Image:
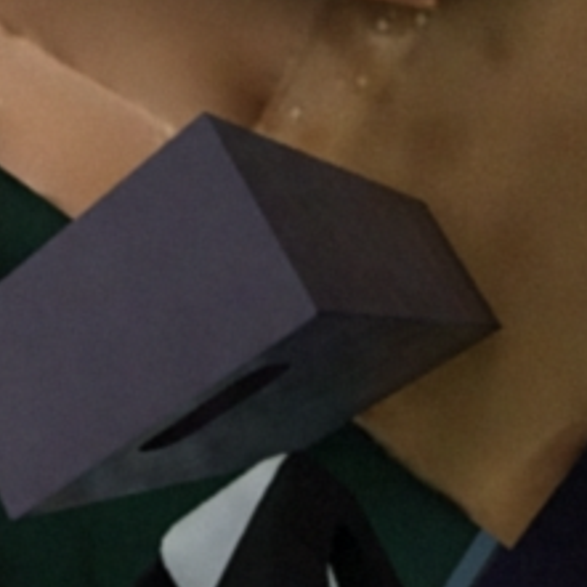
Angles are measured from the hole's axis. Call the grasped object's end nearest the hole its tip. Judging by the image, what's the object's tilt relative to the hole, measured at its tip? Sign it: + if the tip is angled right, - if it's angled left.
-5°
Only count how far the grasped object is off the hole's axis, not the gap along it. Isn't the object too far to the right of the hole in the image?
No
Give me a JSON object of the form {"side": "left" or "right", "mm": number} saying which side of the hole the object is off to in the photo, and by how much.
{"side": "left", "mm": 5.1}
